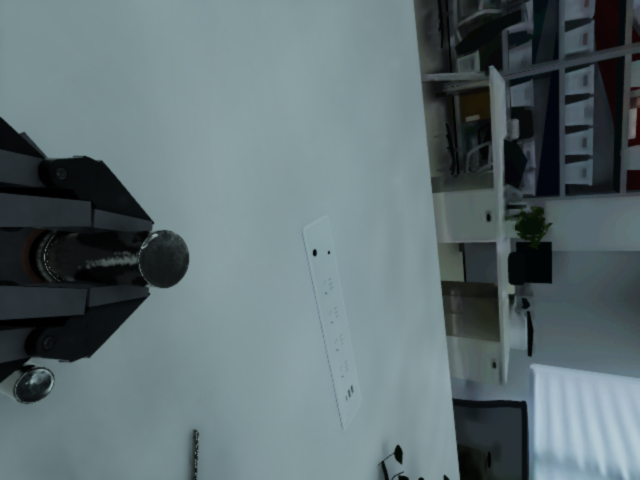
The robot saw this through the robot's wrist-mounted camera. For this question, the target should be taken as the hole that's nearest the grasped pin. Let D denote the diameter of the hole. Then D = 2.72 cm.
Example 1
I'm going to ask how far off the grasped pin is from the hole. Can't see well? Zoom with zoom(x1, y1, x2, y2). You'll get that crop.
zoom(0, 130, 250, 380)
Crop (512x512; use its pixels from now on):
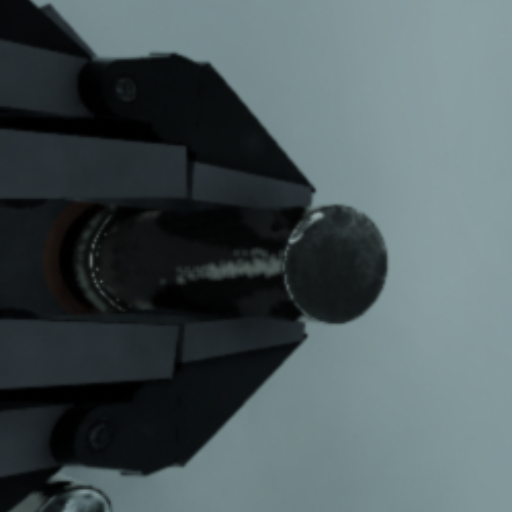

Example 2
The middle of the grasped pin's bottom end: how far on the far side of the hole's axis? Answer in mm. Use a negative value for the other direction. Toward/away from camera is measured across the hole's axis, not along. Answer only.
-2
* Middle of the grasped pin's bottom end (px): (143, 259)
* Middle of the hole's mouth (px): (134, 257)
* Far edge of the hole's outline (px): (199, 258)
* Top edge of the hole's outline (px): (138, 195)
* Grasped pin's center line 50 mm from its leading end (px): (286, 263)
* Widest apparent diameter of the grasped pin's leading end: 137 px
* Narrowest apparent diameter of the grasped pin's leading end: 122 px
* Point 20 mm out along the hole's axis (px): (181, 258)
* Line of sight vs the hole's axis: 23°
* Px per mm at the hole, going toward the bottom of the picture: 4.6
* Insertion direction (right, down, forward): [-0.85, 0.01, 0.52]
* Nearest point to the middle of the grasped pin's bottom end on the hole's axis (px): (155, 257)
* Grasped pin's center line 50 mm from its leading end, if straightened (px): (284, 262)
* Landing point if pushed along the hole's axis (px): (123, 258)
